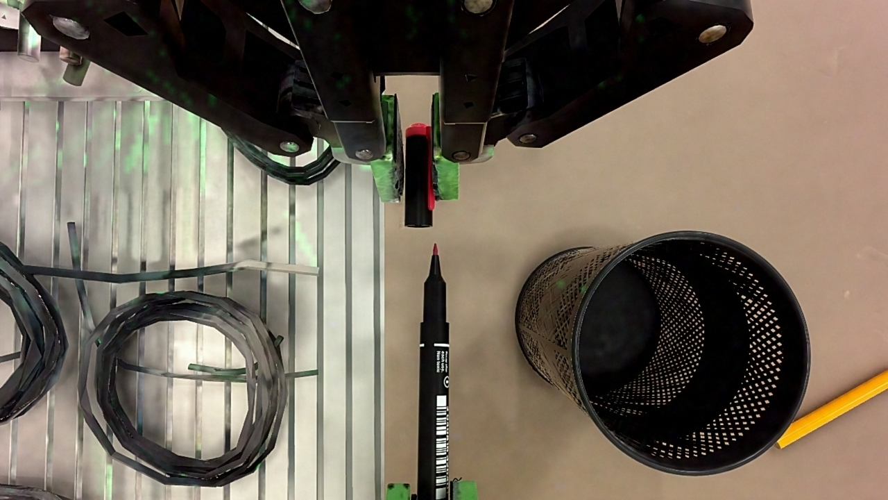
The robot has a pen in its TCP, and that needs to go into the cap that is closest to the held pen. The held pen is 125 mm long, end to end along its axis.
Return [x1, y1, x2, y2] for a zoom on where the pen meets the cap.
[380, 210, 480, 310]
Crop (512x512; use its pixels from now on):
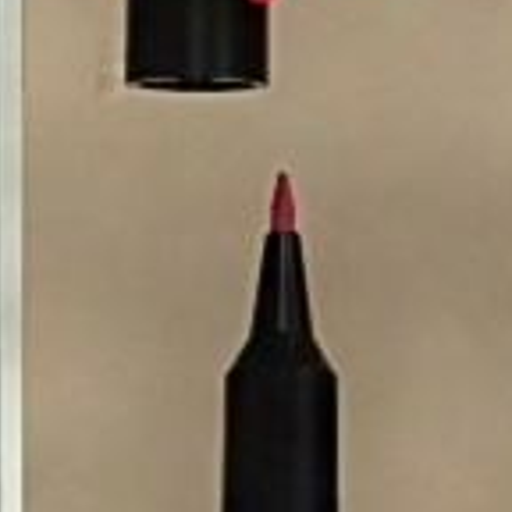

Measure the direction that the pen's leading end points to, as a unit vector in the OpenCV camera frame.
[0.00, -0.96, 0.28]

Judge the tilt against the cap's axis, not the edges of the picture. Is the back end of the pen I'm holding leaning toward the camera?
Yes.

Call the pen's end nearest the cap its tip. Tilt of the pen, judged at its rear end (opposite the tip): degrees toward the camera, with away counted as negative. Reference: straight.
14°

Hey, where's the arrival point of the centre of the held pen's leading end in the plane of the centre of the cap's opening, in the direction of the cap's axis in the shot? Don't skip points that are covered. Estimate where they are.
(283,91)

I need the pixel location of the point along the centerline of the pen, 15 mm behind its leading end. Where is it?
(281,364)

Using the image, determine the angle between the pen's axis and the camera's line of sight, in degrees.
73

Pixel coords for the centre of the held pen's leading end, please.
(283,171)

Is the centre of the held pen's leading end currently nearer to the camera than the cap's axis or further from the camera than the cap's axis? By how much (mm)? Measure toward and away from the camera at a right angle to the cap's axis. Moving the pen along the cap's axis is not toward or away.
Hard to tell from this view: probably between 4.0 mm nearer and 7.0 mm further. I'd look again from closer, or from another side.

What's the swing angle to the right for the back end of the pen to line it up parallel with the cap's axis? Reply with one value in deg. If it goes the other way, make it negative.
1

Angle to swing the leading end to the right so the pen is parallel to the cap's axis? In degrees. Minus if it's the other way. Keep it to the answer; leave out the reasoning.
-1
